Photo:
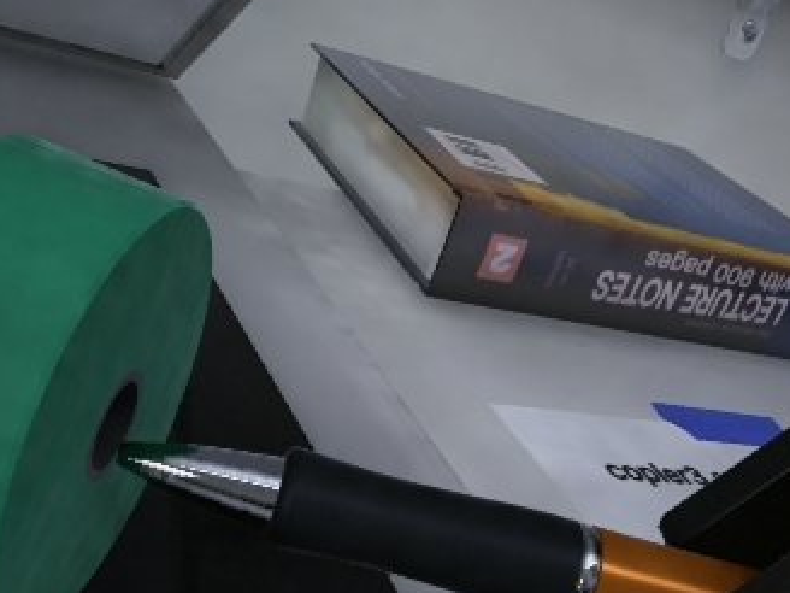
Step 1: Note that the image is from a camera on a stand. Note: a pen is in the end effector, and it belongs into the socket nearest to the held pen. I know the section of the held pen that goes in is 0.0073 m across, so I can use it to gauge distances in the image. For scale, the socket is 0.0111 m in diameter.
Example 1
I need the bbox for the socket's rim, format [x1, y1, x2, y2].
[91, 381, 137, 471]

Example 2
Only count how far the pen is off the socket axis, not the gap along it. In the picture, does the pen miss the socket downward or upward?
It misses downward in the picture.

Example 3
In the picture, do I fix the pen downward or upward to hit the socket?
Fix it upward in the picture.

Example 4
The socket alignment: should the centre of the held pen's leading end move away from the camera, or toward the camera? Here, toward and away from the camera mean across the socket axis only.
Away

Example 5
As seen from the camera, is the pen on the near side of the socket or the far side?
near

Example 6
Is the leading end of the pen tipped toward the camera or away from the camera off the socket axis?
Toward

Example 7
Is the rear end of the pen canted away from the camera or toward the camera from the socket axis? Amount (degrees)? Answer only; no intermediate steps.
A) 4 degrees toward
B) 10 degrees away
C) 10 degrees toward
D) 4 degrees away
B

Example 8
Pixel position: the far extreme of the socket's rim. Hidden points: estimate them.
[127, 432]

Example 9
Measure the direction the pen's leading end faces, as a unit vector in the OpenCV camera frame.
[-0.95, -0.25, -0.18]

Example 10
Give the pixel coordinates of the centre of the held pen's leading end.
[118, 452]

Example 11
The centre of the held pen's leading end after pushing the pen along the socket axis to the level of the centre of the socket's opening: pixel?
[98, 444]

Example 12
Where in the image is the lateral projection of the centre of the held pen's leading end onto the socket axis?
[134, 434]

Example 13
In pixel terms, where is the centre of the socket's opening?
[115, 426]

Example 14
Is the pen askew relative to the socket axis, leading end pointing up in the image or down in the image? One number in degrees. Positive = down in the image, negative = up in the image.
8

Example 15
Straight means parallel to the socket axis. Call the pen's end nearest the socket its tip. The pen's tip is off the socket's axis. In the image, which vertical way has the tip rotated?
Down
